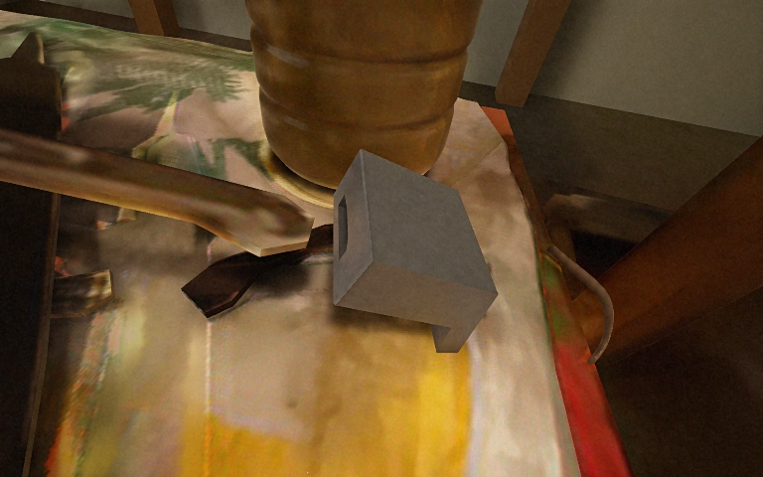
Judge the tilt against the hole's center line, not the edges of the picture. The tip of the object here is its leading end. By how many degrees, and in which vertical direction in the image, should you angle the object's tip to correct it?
4° down

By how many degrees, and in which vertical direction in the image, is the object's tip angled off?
4° up

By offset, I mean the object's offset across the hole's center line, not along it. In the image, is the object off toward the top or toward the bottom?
Bottom

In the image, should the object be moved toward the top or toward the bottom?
Top

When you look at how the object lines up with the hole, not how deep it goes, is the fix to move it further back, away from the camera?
Yes

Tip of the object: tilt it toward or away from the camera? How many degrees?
Away, 3°

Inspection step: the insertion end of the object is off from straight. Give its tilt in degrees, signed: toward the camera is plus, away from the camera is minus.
3°

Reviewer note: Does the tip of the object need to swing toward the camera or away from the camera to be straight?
The tip needs to swing 3° away from the camera.
